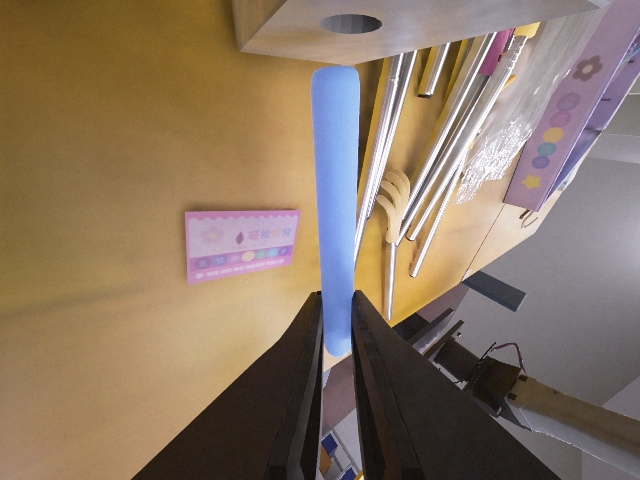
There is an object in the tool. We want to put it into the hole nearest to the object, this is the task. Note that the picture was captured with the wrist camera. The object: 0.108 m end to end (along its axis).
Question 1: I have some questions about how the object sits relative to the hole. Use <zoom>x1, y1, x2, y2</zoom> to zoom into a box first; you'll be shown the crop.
<zoom>200, 0, 530, 330</zoom>
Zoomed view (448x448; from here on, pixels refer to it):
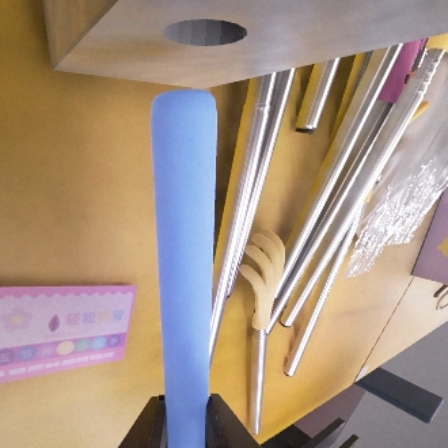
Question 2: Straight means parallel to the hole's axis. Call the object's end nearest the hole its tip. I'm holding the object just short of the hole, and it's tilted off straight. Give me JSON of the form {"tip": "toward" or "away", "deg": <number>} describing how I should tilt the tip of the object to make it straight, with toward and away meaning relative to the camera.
{"tip": "toward", "deg": 4}
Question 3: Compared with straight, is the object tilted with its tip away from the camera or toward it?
It's tilted with its tip away from the camera.
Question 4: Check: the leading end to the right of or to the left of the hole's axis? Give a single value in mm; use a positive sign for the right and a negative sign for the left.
-3.1
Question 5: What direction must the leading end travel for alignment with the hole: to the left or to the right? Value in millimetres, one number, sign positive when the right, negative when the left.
3.1
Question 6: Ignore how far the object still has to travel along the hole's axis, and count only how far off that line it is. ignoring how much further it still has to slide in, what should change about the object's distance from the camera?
make it closer
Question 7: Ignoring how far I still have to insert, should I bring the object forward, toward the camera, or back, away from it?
I should bring it forward.
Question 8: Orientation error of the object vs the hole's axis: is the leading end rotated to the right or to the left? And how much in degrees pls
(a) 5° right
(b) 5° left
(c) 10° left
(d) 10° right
b
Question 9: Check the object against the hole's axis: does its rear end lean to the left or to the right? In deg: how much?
right, 5°
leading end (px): (182, 96)
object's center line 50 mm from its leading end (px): (185, 332)
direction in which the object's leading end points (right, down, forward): [-0.05, -0.89, -0.46]
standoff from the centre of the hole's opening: 7.7 mm
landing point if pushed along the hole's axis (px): (185, 39)
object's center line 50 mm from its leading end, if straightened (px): (170, 325)
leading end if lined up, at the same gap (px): (200, 94)
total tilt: 6°
